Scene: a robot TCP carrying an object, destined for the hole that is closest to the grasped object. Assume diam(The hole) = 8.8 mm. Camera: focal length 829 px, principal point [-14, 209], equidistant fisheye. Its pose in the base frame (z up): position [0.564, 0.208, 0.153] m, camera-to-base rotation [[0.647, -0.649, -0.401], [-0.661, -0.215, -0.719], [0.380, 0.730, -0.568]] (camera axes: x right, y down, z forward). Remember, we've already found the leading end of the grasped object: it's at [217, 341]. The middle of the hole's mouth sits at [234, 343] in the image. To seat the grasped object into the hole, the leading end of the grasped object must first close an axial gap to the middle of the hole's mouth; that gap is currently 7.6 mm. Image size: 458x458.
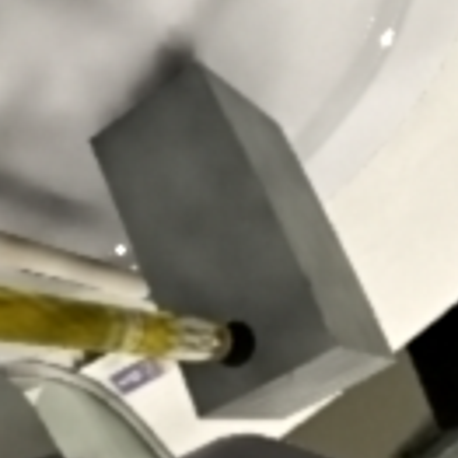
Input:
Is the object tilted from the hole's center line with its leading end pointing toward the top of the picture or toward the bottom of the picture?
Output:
up

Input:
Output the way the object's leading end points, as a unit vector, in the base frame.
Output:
[0.10, -0.99, 0.05]

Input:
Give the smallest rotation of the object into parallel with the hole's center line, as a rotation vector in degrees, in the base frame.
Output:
[3, 0, -6]

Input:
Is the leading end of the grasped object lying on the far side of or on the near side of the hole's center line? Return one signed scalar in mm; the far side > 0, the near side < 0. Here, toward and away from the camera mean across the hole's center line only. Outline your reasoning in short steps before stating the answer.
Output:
Leading end at [217, 341], hole at [234, 343]
Gap along the axis ≈ 7.6 mm
Pushed straight in, it lands at [235, 345]
Its miss has a component of 1.3 px to the near side
Scale that way ≈ 4.84 px/mm
Offset = 1.3 / 4.84 = 0.3 mm
Answer: -0.3

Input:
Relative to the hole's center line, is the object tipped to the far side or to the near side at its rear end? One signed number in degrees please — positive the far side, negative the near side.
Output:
6
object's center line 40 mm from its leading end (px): [65, 322]
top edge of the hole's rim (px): [238, 320]
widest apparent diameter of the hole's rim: 48 px
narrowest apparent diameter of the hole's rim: 43 px
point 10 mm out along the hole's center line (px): [210, 339]
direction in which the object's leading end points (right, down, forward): [0.74, 0.19, 0.65]
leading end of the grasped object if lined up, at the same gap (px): [216, 340]
